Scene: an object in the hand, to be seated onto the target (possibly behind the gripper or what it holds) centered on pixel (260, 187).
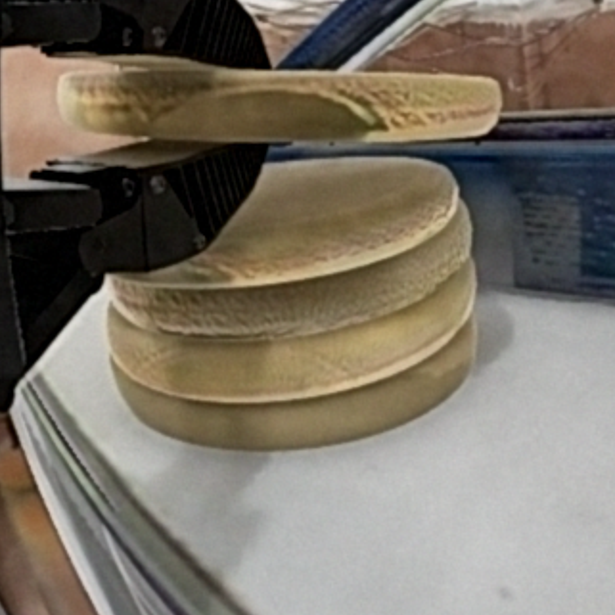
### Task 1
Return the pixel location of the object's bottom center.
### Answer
(273, 124)
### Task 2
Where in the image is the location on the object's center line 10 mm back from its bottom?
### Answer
(273, 95)
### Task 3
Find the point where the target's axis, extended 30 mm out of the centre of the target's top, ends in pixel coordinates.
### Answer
(250, 109)
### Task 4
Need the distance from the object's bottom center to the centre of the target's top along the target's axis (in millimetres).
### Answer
25 mm
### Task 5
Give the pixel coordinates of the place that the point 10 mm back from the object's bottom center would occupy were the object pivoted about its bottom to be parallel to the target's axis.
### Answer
(270, 95)
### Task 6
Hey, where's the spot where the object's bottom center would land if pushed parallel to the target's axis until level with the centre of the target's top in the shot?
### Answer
(282, 195)
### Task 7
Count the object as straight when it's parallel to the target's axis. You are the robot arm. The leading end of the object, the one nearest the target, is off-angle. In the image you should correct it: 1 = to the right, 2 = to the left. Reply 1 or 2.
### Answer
1
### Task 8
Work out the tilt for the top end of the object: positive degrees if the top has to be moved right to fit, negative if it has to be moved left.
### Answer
-7°
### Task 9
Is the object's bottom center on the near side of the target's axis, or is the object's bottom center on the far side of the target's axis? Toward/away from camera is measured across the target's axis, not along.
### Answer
Near side
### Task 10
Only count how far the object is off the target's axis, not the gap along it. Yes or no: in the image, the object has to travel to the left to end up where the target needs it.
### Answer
Yes
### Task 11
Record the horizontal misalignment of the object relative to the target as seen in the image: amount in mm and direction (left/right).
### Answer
8 mm right
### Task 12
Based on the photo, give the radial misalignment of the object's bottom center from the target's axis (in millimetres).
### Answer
26 mm
